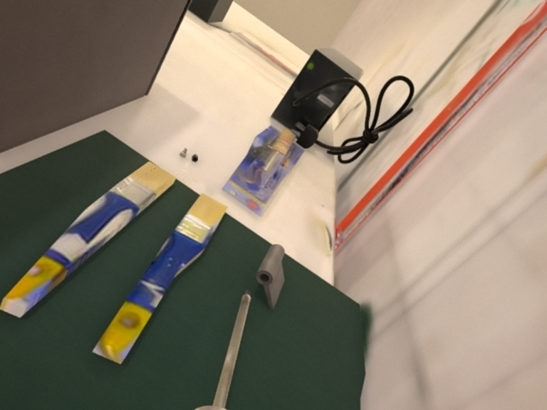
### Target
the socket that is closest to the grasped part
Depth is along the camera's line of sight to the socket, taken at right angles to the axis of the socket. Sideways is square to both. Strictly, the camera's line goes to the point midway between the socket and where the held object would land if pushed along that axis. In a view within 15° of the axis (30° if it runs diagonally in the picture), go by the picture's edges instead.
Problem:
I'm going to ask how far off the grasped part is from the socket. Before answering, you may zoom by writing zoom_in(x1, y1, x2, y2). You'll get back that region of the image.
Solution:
zoom_in(190, 250, 290, 350)
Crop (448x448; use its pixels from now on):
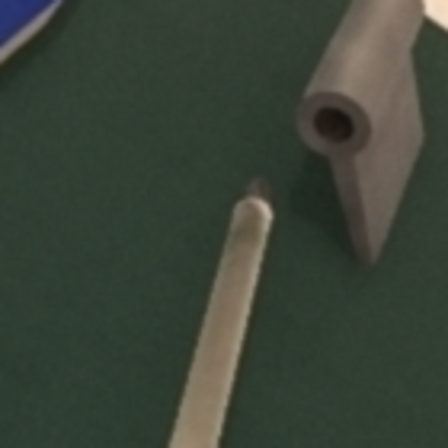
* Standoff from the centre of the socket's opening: 18 mm
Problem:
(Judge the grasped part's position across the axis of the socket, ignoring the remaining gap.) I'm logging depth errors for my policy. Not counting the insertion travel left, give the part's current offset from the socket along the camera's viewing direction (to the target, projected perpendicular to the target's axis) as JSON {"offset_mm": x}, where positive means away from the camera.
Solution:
{"offset_mm": 4}
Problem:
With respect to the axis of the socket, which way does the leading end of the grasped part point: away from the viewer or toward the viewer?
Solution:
Away
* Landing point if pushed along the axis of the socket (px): (290, 124)
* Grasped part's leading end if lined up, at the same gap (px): (306, 182)
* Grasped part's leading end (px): (261, 181)
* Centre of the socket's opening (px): (333, 124)
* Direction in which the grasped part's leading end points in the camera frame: [0.06, -0.33, 0.94]
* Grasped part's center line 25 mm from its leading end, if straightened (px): (213, 273)
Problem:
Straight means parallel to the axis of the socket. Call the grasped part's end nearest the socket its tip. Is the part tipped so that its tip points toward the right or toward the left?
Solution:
Its tip points toward the left.
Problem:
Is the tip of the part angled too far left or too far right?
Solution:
Too far left
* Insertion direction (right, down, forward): [0.24, -0.38, 0.89]
